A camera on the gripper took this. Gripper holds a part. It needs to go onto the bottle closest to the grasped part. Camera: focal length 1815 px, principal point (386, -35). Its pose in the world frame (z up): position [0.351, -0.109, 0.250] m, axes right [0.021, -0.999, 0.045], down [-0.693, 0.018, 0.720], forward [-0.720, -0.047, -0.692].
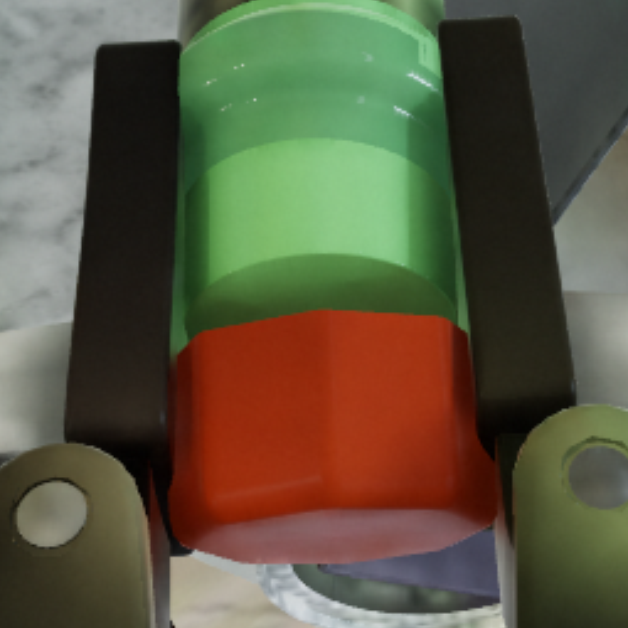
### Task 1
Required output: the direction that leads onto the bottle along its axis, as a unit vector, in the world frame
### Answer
[0.00, 0.00, -1.00]
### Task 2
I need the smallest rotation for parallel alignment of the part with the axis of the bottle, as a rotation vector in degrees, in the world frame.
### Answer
[-2, 16, 0]
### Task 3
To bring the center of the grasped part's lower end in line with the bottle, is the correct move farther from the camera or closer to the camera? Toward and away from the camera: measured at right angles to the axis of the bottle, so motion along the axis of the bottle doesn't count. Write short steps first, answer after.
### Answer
Leading end at (326, 356), bottle at (320, 332)
Gap along the axis ≈ 3.7 mm
Pushed straight on, it lands at (325, 315)
Its miss has a component of 17.0 px closer to the camera
Scale that way ≈ 7.04 px/mm
Offset = 17.0 / 7.04 = 2.4 mm
Final answer: Farther
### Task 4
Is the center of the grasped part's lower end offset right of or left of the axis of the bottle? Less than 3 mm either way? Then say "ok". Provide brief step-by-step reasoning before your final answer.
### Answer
Leading end at (326, 356), bottle at (320, 332)
Gap along the axis ≈ 3.7 mm
Pushed straight on, it lands at (325, 315)
Its miss has a component of 5.6 px right
Scale that way ≈ 12.8 px/mm
Offset = 5.6 / 12.8 = 0.4 mm
Final answer: ok
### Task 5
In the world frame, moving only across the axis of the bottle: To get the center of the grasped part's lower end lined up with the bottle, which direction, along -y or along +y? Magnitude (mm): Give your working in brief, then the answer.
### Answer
Move right ≈ -0.4 mm, along [0.01, -1.00, 0.00]
Move farther from the camera ≈ 2.4 mm, along [-1.00, -0.01, 0.00]
y: -0.4 × -1.0 + 2.4 × -0.01 = 0.4 mm
Final answer: 0.4 mm +y
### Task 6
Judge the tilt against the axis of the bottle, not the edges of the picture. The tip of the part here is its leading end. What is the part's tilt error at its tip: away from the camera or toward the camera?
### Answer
The tip is off by 16° toward the camera.
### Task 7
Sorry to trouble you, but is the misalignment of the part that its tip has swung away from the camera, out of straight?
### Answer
No
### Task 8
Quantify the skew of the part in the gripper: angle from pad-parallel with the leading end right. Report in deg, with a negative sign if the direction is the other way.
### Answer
0
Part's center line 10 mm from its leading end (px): (334, 489)
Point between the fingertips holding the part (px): (316, 103)
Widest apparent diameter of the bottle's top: 279 px
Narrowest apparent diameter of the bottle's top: 153 px
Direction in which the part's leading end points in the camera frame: [-0.07, -0.88, 0.47]
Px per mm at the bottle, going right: 12.7
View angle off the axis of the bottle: 58°
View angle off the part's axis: 74°
